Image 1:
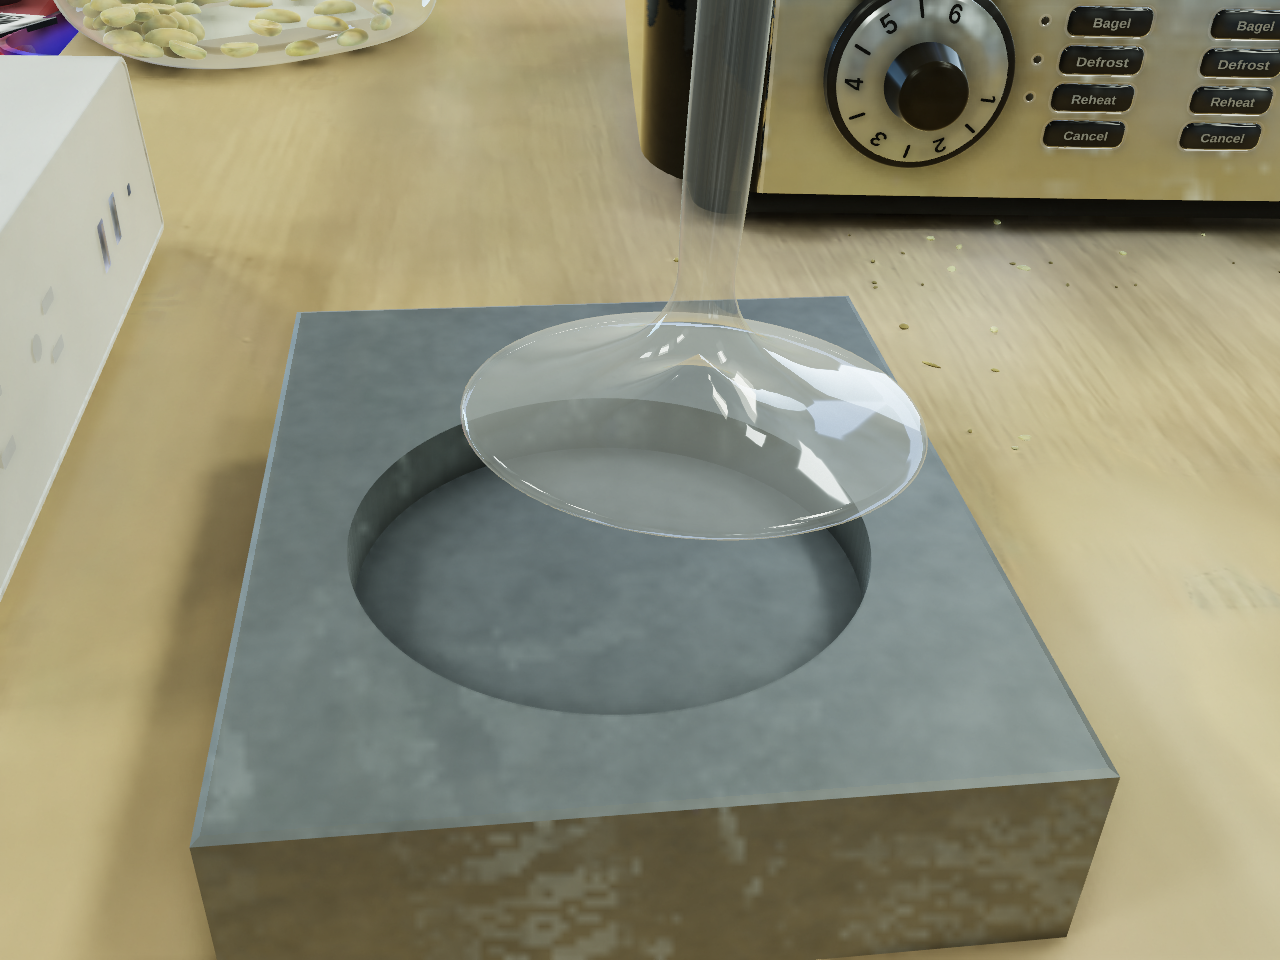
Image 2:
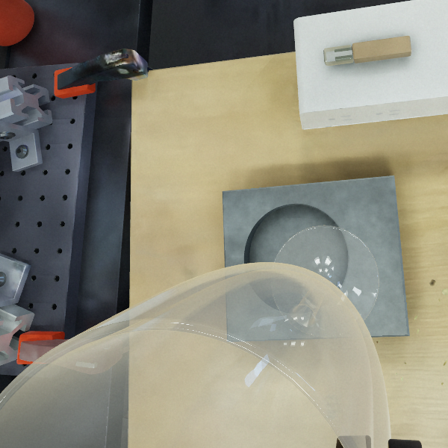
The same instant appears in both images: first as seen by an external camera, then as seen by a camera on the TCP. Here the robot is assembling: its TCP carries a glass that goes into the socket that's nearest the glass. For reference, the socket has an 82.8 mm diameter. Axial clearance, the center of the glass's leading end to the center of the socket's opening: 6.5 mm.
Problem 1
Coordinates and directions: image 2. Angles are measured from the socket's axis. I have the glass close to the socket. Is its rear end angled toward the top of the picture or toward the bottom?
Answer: Bottom

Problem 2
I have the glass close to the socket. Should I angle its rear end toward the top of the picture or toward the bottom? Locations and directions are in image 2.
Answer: Top

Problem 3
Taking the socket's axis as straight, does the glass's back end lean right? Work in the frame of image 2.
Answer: yes

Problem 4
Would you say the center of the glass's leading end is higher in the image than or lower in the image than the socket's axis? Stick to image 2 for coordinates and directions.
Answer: lower

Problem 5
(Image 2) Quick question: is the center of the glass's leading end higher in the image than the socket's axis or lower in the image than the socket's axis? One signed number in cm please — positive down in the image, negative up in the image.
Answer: 1.5

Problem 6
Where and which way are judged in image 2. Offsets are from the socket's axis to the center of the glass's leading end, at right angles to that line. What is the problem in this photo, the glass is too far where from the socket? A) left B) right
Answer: B

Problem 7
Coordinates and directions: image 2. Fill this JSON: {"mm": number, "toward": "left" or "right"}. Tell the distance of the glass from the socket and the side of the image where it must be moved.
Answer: {"mm": 25, "toward": "left"}
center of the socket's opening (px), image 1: [610, 530]
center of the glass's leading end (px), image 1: [693, 415]
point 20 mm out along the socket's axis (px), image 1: [612, 424]
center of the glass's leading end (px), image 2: [324, 280]
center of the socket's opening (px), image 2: [295, 257]
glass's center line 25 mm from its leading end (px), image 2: [319, 288]
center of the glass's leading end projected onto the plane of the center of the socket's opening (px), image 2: [326, 278]
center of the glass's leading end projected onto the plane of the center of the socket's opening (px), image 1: [691, 447]

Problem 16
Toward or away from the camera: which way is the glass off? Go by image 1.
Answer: Away from the camera
